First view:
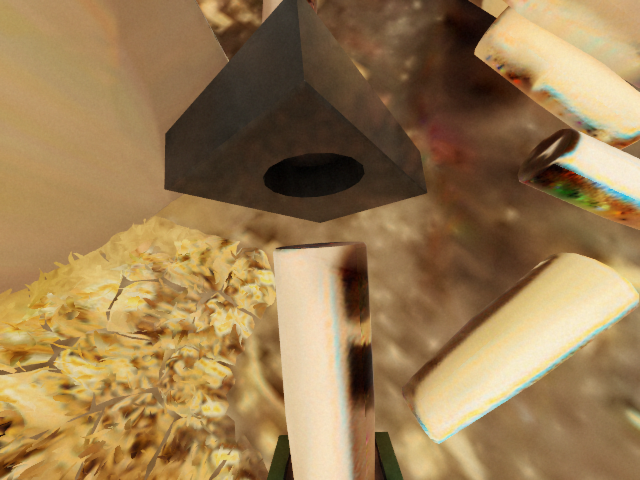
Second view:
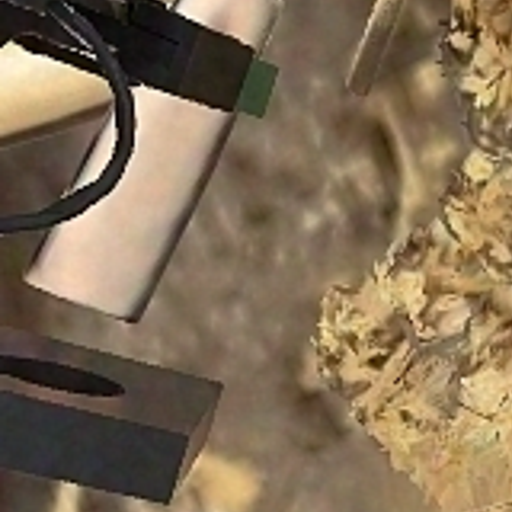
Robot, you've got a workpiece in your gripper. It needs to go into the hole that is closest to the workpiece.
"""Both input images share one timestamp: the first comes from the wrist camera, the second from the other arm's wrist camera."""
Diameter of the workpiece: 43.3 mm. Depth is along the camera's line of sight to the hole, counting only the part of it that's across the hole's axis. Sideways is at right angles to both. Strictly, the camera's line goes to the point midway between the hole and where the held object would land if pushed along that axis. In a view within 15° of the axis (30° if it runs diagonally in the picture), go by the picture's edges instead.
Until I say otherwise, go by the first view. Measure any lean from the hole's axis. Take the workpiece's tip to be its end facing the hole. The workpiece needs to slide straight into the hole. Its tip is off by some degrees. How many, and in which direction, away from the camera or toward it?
11 degrees, toward the camera.

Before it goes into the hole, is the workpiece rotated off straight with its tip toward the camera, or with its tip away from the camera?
It's rotated with its tip toward the camera.

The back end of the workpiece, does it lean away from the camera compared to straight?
Yes
